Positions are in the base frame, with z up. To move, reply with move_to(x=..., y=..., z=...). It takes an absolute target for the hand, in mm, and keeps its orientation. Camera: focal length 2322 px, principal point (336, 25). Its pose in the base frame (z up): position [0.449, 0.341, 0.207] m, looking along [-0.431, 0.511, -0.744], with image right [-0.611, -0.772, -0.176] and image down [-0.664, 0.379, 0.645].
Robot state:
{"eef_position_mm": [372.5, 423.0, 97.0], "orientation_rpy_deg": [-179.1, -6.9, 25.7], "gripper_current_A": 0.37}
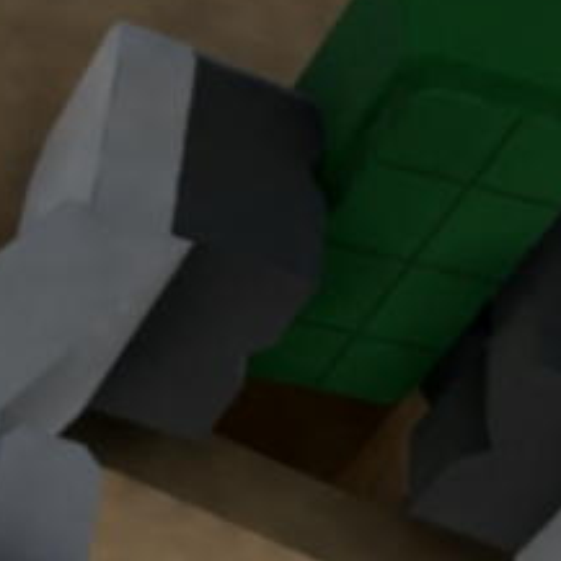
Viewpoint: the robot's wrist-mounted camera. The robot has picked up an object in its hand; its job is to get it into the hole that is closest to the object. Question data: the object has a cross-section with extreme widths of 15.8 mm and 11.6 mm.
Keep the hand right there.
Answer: move_to(x=372.5, y=423.0, z=97.0)
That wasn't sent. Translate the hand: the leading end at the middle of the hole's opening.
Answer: move_to(x=369.3, y=424.7, z=98.4)
